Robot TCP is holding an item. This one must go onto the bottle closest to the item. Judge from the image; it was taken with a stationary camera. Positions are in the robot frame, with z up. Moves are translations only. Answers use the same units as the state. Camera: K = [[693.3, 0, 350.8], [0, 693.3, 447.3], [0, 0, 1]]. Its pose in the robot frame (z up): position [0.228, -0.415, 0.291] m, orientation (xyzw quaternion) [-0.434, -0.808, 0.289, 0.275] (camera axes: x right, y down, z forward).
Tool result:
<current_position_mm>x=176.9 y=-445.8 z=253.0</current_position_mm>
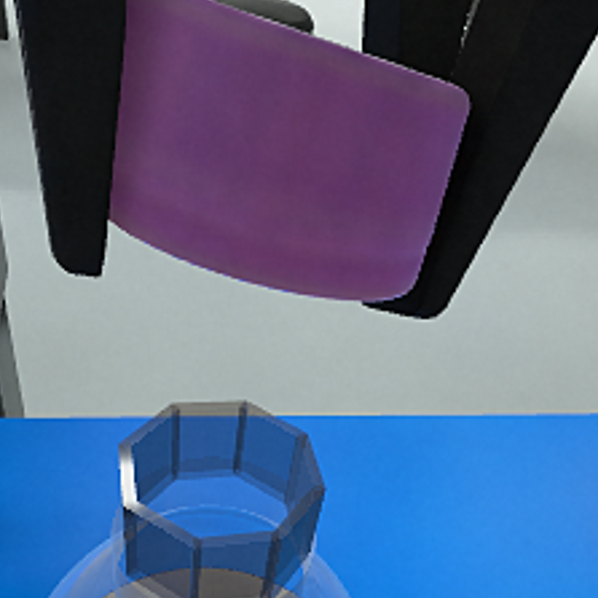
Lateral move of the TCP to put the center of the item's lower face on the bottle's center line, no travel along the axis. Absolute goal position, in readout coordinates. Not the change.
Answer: x=180.5 y=-445.3 z=253.0
